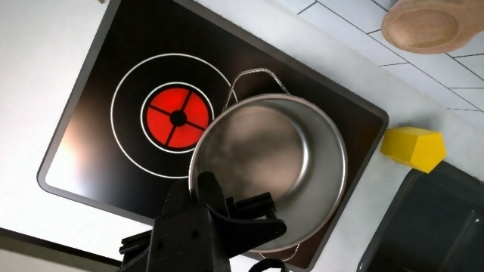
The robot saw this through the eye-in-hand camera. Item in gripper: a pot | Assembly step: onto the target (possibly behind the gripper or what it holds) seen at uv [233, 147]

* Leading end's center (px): (255,159)
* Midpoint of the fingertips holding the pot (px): (197,185)
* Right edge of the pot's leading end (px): (304,156)
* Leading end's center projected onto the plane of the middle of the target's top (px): (254,158)
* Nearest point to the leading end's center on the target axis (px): (234,148)
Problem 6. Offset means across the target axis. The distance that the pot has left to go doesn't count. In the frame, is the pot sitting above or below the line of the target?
Below
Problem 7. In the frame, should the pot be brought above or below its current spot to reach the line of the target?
Above
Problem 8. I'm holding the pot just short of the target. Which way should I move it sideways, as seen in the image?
Left.
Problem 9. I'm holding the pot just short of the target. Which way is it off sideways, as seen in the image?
Right.
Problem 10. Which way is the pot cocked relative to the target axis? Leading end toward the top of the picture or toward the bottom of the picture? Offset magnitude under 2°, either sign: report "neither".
neither
